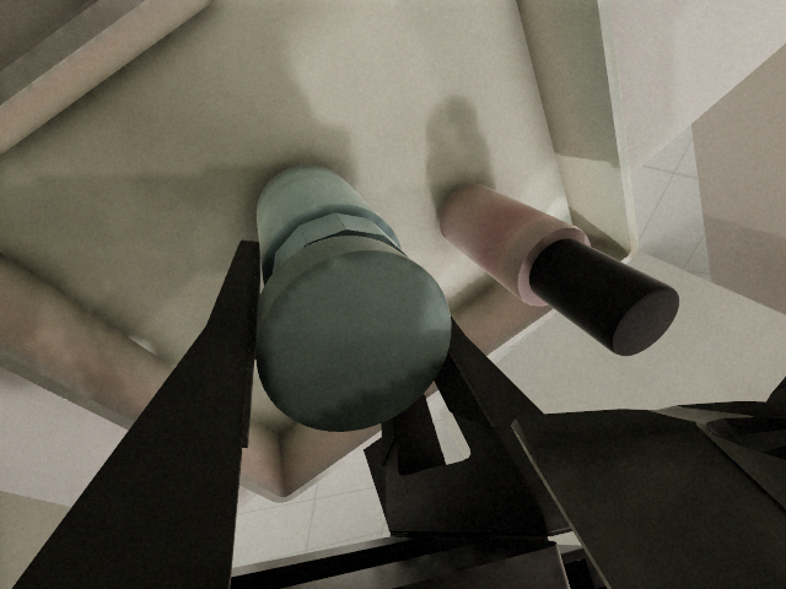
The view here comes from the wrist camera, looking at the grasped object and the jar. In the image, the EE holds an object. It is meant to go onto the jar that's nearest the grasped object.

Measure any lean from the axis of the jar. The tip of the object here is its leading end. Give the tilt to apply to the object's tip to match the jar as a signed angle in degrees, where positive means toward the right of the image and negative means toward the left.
+4.2°
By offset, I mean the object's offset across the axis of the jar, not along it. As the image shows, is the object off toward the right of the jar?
No
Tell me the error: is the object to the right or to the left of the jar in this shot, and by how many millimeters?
To the left, 3.0 millimeters
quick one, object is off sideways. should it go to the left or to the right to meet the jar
to the right
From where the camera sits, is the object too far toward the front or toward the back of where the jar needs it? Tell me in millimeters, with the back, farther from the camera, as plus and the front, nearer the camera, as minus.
+2.1 mm
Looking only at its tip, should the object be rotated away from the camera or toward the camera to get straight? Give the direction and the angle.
Toward the camera, 7.1°
